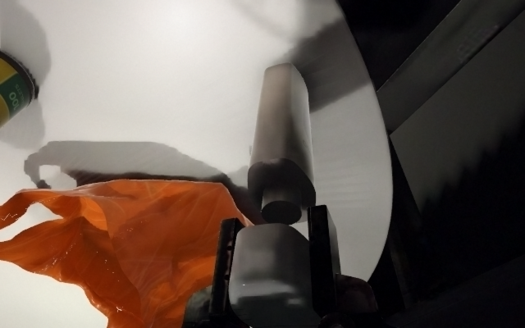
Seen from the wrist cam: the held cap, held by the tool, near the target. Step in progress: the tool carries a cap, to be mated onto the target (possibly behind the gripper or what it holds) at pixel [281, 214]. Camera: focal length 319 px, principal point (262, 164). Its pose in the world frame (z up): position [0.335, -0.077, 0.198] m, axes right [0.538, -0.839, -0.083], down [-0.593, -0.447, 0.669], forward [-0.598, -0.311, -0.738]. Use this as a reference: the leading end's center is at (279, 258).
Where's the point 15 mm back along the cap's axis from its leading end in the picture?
(277, 296)
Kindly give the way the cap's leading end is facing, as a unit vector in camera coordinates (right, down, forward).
[0.09, -0.68, 0.73]
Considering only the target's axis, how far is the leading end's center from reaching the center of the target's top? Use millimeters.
23 mm
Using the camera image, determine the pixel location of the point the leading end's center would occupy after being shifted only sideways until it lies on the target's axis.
(278, 260)
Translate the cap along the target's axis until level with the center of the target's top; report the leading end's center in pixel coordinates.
(281, 212)
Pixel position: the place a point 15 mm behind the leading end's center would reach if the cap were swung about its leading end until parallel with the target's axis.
(277, 296)
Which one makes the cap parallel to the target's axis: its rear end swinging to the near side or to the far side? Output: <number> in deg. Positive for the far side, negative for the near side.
-1
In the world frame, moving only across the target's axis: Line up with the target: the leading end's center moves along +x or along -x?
-x
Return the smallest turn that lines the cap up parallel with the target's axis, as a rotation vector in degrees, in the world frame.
[0, 1, 0]
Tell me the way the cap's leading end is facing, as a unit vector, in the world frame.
[0.02, 0.00, -1.00]
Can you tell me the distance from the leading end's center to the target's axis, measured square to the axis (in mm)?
2
